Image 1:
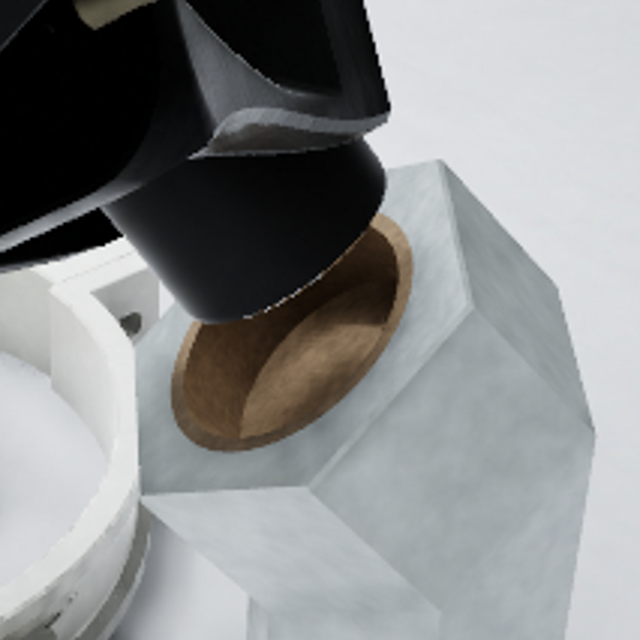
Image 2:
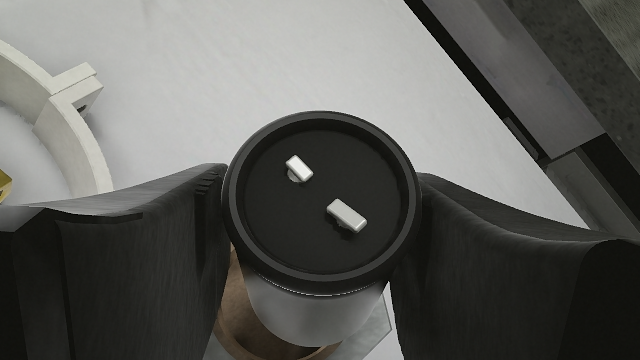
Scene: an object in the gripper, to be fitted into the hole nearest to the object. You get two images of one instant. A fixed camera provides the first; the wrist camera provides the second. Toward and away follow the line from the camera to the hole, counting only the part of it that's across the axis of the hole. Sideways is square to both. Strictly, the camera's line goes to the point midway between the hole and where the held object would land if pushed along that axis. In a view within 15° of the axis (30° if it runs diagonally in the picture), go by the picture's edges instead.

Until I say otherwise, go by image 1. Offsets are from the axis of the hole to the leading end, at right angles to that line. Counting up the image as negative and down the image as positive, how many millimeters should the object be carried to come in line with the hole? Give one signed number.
+7 mm
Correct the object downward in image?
Yes
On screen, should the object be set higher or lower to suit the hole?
lower
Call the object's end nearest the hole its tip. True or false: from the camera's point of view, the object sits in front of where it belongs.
True
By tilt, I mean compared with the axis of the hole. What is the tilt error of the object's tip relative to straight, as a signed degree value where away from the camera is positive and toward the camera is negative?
-9°
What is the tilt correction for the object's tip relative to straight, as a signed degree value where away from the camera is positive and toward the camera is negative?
+9°
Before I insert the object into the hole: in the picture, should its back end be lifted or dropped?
Dropped
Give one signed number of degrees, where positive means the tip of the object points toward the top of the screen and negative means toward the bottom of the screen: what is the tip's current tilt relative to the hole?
-7
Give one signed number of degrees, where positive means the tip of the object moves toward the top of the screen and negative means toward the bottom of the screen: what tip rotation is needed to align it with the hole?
7
